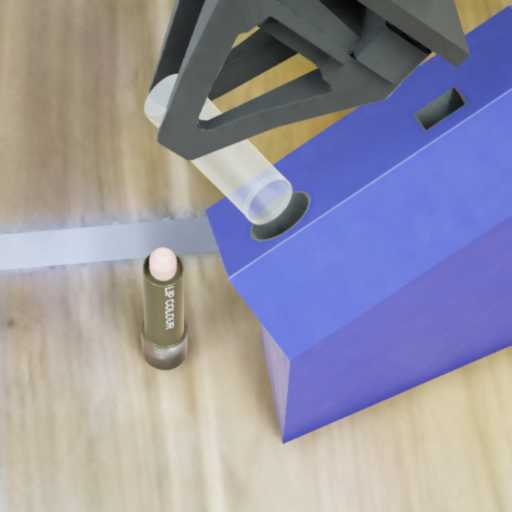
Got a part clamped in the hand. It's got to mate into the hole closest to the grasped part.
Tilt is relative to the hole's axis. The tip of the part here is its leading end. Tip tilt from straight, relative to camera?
9° away from the camera.

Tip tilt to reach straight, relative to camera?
9° toward the camera.

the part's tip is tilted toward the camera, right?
no

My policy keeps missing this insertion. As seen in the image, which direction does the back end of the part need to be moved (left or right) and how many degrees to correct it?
Right, 7 degrees

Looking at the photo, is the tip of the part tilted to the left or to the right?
To the right.

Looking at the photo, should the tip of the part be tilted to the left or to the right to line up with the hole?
To the left.

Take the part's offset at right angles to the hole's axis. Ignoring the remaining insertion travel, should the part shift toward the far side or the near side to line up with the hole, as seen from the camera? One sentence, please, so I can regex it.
It should shift toward the far side.

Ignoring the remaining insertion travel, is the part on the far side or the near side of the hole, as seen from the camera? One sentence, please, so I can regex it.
It is on the near side.
